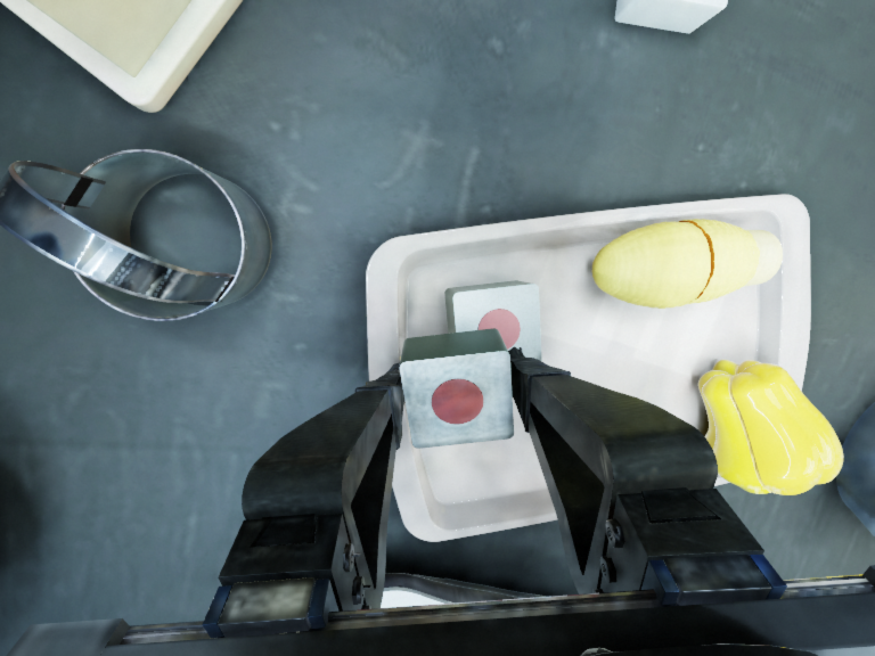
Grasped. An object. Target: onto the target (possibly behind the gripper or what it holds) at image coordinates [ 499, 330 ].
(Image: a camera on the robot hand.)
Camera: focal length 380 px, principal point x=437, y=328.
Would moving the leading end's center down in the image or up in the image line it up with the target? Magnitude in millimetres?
up, 15.8 mm
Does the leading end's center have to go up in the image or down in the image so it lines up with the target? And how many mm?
up, 15.8 mm
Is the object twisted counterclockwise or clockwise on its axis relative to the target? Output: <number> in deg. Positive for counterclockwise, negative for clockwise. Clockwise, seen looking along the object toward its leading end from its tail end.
2
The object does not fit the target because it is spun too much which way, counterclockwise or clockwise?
counterclockwise
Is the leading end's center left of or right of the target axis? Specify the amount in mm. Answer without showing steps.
left, 19.8 mm
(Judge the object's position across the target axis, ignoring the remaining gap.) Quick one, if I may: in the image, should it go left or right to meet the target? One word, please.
right
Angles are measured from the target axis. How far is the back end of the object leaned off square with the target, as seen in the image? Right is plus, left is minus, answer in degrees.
-7°
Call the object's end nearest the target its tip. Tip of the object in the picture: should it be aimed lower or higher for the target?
lower
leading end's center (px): x=455, y=373
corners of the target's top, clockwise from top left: x=452, y=292, x=539, y=282, x=543, y=366, x=459, y=377
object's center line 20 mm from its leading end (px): x=458, y=399
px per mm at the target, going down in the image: 2.3
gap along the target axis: 6.0 mm
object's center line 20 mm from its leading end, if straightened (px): x=465, y=390
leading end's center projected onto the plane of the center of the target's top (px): x=452, y=368
